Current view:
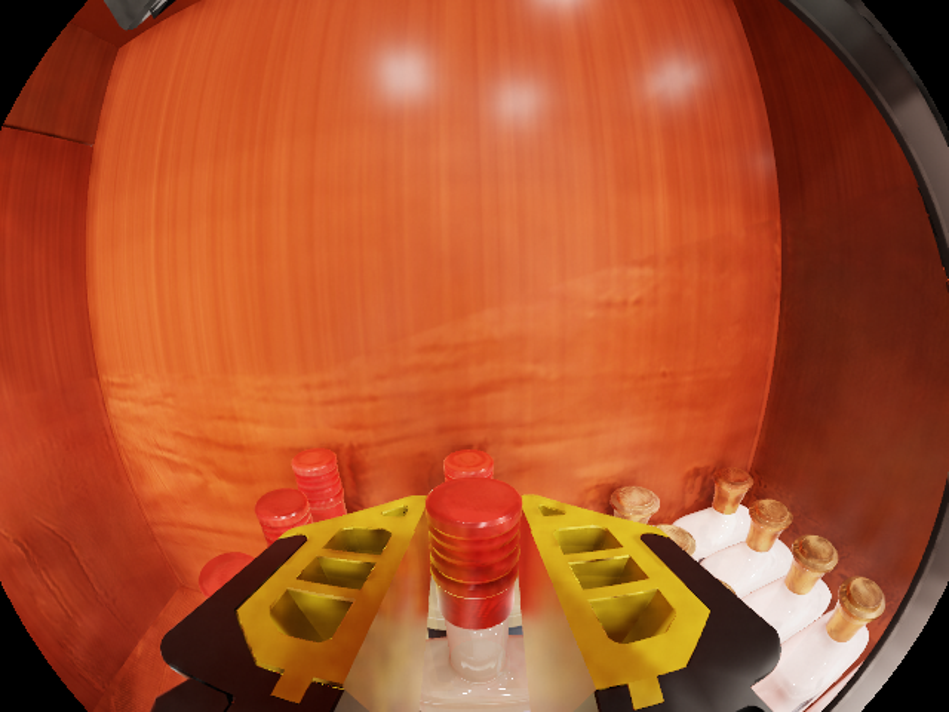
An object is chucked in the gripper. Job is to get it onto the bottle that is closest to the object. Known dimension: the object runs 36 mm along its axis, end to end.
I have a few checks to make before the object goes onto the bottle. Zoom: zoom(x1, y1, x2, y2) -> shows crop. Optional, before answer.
zoom(320, 440, 570, 690)
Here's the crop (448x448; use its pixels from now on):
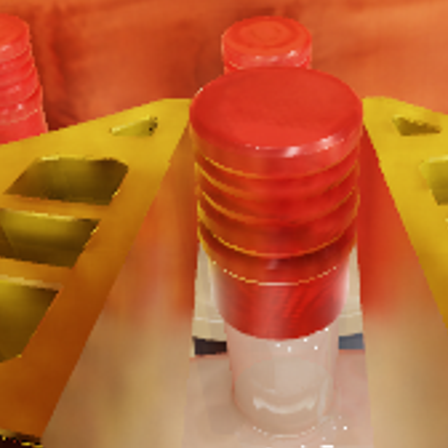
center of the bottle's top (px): [281, 300]
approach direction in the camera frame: [0.02, 0.97, 0.22]
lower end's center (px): [279, 293]
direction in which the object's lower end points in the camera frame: [0.02, 0.99, 0.15]
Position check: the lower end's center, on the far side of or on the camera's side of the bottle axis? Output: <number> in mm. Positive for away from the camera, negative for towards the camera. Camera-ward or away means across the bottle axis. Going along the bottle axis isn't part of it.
0.3
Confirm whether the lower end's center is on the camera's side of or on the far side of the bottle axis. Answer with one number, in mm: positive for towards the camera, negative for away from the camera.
-0.3
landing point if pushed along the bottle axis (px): [279, 299]
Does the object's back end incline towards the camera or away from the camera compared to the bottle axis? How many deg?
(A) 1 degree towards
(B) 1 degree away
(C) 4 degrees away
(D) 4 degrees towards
C
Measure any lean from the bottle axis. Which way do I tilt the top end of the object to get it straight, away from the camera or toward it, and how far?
Toward the camera, 4 degrees
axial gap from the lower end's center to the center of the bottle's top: 1.5 mm
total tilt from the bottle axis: 4 degrees
